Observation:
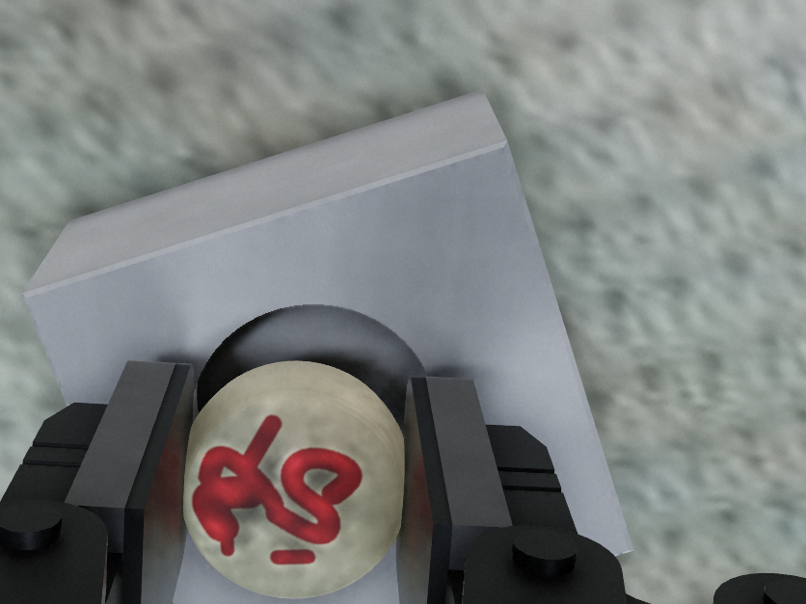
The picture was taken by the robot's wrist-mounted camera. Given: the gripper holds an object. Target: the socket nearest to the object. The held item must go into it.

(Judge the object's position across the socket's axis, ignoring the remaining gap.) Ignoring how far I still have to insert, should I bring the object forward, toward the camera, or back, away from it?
I should bring it forward.
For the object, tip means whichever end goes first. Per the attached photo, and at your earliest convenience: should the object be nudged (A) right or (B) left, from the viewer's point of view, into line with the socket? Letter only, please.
A
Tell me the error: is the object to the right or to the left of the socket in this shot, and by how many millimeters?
To the left, 2 millimeters
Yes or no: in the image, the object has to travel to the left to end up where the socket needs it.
No
